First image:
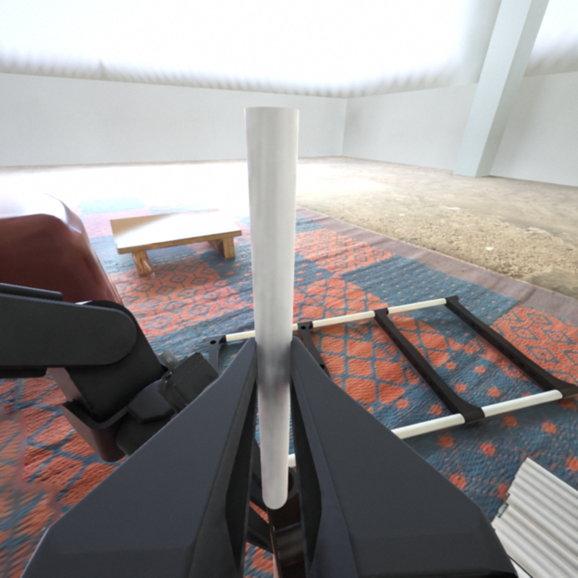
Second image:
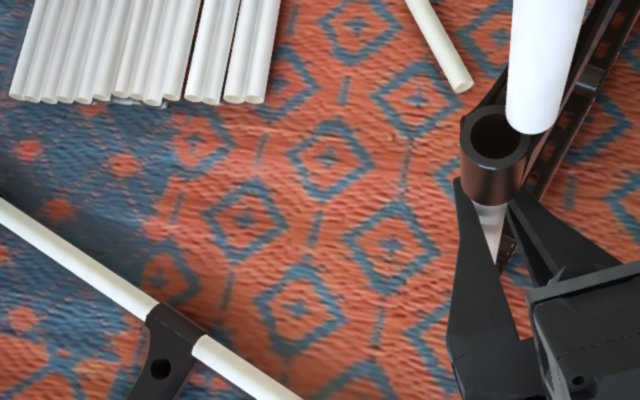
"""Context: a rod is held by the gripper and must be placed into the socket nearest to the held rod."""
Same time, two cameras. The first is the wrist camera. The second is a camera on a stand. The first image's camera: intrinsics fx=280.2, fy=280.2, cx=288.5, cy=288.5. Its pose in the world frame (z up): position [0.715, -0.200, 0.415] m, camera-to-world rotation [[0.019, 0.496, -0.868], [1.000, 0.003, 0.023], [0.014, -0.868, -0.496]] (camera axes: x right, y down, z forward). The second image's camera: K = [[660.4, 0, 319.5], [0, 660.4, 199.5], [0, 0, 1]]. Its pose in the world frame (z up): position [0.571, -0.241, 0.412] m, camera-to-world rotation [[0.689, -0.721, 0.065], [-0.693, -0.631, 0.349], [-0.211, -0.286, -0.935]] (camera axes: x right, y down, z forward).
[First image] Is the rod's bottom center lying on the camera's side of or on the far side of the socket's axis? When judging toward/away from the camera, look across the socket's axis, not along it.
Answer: camera's side
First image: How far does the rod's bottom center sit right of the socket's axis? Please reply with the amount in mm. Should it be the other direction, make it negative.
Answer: -4
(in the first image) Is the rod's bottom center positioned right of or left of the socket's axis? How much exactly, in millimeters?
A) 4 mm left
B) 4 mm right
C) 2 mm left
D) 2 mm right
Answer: A
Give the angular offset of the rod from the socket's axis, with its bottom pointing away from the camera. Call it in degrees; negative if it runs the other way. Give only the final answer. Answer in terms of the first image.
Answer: -2
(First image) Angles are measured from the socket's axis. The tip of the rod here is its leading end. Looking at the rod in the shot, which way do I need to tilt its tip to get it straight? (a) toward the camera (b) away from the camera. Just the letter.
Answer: b
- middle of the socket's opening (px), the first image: [282, 481]
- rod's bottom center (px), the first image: [274, 494]
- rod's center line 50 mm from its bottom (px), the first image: [274, 436]
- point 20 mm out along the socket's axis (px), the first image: [282, 462]
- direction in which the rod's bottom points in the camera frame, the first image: [-0.02, 0.88, 0.47]
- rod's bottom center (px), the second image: [531, 110]
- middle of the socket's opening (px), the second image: [495, 136]
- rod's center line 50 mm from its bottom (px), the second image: [548, 10]
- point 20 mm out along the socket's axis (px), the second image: [498, 106]
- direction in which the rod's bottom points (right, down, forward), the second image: [0.23, 0.27, 0.93]
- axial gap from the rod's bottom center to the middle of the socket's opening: 6 mm
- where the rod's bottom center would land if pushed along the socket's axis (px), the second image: [529, 120]
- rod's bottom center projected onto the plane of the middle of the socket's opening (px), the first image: [275, 500]
